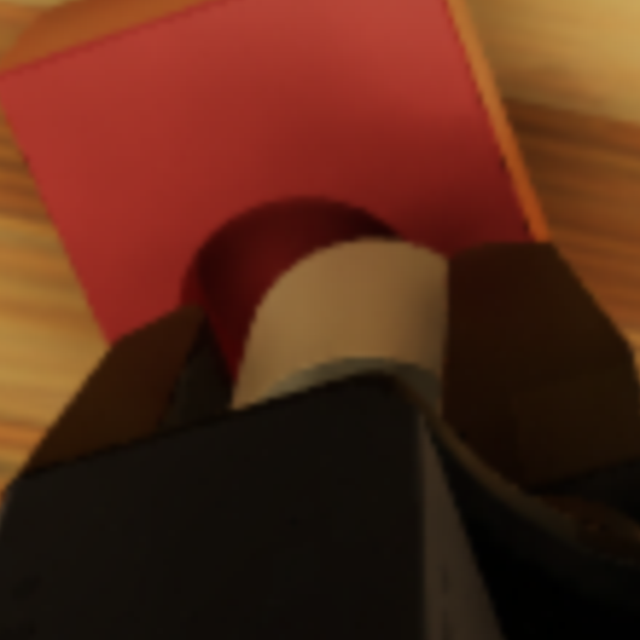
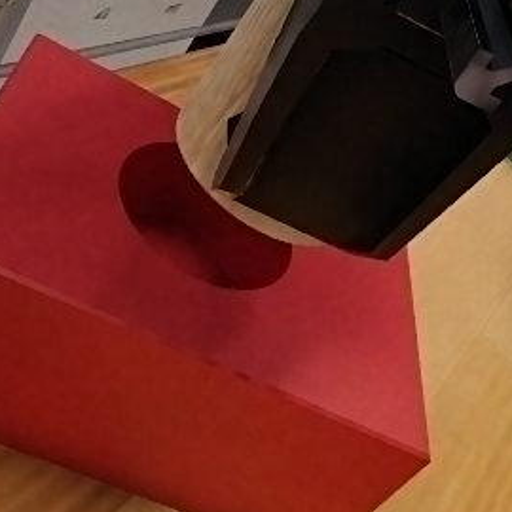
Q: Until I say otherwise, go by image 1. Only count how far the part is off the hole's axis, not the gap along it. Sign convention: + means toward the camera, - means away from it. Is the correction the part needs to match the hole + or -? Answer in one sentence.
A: The correction is -.

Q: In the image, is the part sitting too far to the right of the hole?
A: Yes
